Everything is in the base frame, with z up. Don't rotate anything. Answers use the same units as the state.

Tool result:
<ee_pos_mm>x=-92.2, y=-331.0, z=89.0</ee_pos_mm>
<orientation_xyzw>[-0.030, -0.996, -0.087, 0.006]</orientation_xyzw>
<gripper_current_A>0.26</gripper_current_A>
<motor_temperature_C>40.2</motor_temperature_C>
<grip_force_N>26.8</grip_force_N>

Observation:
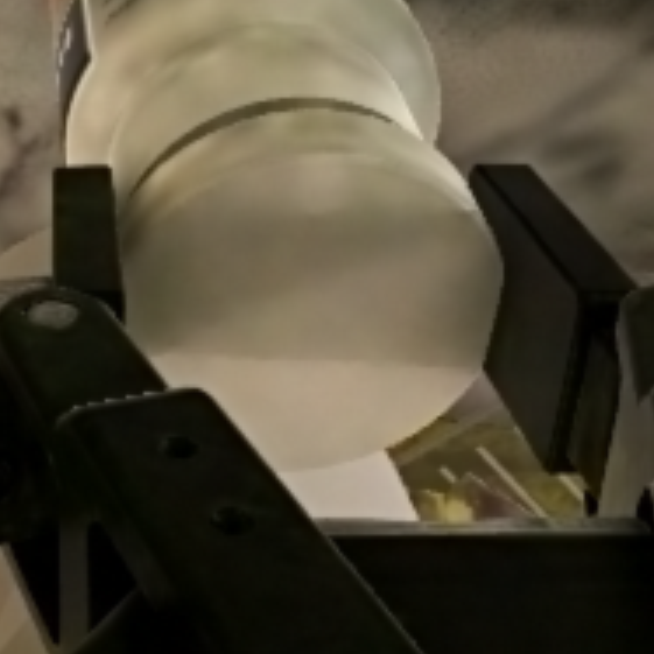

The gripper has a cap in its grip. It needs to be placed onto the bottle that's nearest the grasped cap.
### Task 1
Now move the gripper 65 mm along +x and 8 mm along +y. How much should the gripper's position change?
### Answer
x=65.0, y=8.0, z=0.0

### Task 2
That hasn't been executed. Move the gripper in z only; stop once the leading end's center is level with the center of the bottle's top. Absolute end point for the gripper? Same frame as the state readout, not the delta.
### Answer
x=-92.2, y=-331.0, z=85.7
